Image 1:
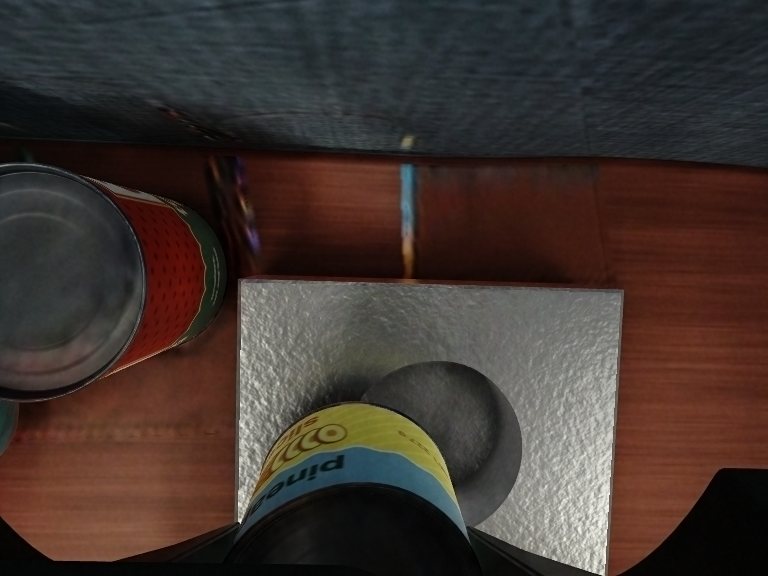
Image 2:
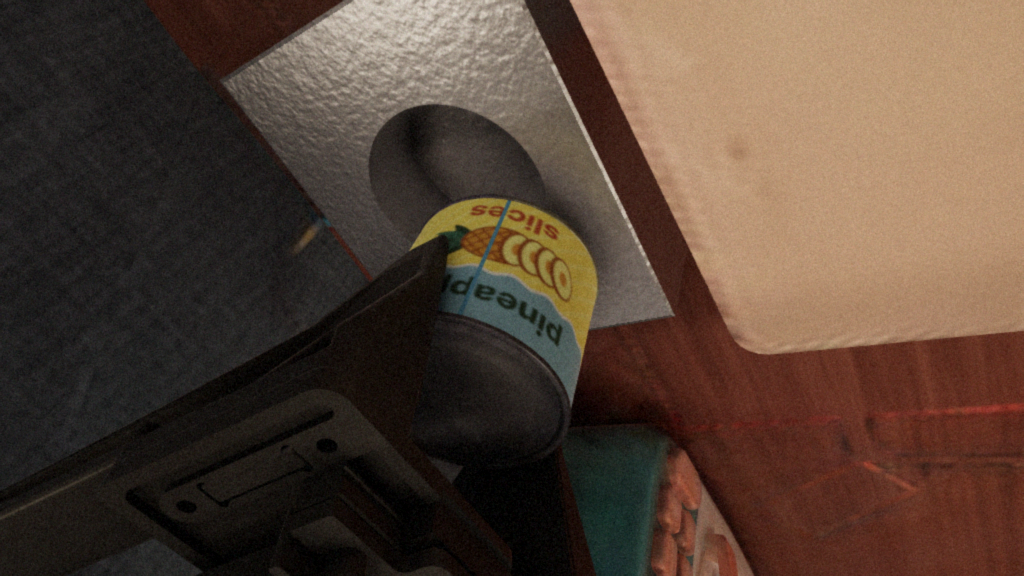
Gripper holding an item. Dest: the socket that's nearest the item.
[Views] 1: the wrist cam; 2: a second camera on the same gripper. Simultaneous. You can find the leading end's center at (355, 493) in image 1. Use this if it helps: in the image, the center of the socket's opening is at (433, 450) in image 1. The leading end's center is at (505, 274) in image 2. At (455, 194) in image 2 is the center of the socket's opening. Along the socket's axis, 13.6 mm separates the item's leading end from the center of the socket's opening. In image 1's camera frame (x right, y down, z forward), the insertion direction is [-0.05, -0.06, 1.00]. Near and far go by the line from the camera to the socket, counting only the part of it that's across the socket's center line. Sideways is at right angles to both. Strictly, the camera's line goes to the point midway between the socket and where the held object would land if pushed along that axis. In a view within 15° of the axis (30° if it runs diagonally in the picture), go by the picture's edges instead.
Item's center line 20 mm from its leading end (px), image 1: (353, 529)
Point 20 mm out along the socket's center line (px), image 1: (442, 473)
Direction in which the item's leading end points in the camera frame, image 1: [-0.02, -0.13, 0.99]
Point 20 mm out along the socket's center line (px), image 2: (432, 228)
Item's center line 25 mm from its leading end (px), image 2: (485, 324)
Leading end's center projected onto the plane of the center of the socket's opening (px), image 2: (517, 250)
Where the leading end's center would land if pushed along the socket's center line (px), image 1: (355, 476)
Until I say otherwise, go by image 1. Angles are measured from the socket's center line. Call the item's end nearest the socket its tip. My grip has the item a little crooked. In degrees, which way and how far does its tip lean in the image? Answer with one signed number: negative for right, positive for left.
-2°
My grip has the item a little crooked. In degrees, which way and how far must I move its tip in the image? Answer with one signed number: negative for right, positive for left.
2°
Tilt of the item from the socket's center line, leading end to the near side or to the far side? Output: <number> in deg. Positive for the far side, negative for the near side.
-4
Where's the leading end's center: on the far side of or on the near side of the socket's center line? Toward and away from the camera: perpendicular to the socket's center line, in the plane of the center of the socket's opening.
Far side
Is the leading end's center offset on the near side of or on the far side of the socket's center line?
Far side
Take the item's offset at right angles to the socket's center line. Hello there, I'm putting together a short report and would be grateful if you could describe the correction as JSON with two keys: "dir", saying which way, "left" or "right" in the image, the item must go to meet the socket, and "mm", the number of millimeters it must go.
{"dir": "right", "mm": 29.2}
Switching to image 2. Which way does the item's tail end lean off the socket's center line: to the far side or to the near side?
Near side
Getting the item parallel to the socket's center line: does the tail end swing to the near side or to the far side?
Far side
